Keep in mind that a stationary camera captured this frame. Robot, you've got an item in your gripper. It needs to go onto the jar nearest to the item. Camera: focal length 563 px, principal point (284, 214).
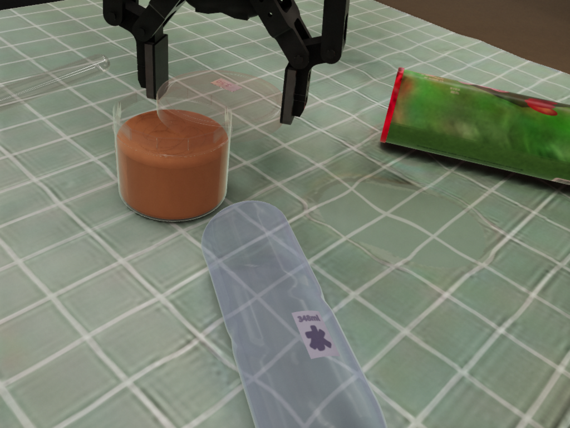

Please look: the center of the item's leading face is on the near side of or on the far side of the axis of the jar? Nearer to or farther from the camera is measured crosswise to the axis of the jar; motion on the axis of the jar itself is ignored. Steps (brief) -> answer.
Lower end at (221, 110), jar at (173, 110)
Gap along the axis ≈ 8.9 mm
Pushed straight on, it lands at (220, 122)
Its miss has a component of 9.5 px to the near side
Scale that way ≈ 0.72 px/mm
Offset = 9.5 / 0.72 = 13.2 mm
Final answer: near side
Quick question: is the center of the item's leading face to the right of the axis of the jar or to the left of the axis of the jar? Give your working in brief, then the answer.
Lower end at (221, 110), jar at (173, 110)
Gap along the axis ≈ 8.9 mm
Pushed straight on, it lands at (220, 122)
Its miss has a component of 47.5 px right
Scale that way ≈ 1.52 px/mm
Offset = 47.5 / 1.52 = 31.2 mm
Final answer: right
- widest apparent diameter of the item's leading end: 128 px
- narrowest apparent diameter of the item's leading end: 58 px
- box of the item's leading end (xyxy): [156, 83, 284, 143]
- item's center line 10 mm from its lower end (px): (222, 96)
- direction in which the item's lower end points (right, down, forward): [-0.10, 0.79, 0.60]
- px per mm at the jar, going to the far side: 0.7
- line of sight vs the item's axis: 63°
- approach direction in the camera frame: [-0.12, 0.79, 0.60]
